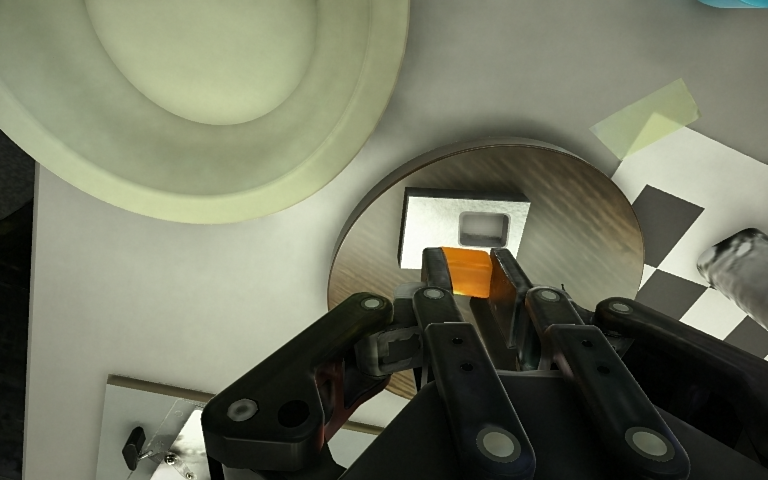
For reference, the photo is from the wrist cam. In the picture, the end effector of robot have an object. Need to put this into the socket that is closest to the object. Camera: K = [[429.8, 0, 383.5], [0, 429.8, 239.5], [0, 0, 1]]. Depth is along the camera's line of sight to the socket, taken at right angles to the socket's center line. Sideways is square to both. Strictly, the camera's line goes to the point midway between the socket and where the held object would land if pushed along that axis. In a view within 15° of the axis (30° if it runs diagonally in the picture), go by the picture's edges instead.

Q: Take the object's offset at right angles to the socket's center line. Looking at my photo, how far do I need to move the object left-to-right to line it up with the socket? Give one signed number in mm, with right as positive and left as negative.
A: +14.8 mm

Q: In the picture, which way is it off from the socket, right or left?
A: left

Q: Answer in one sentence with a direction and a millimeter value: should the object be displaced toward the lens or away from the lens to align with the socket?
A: It should be displaced 8.1 mm away from the lens.

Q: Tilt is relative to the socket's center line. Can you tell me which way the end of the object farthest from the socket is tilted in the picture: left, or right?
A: Left
